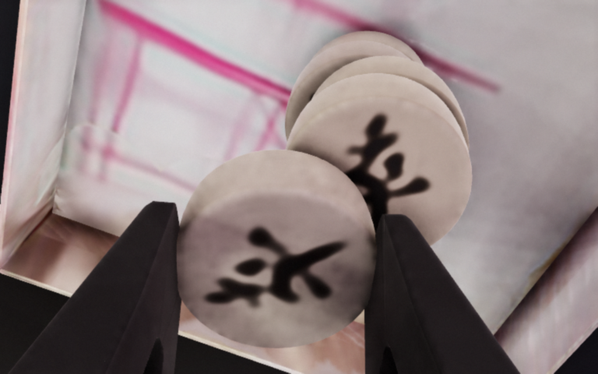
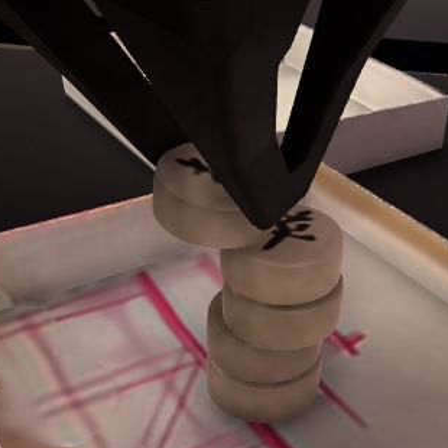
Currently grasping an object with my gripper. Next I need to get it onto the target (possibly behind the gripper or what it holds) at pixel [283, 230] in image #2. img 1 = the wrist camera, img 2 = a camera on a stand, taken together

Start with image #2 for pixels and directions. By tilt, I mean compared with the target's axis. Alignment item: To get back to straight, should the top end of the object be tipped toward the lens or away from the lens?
The top end should be tipped 5° away from the lens.

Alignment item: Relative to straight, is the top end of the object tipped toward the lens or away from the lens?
The top end is tipped 5° toward the lens.

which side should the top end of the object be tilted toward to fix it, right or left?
left

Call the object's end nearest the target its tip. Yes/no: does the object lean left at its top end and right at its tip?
no

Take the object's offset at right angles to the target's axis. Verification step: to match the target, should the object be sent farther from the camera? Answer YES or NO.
NO

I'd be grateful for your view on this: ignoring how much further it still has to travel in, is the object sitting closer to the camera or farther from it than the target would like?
farther

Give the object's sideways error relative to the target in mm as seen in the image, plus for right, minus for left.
-14.6 mm

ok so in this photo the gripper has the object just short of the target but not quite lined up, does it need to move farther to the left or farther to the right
farther to the right
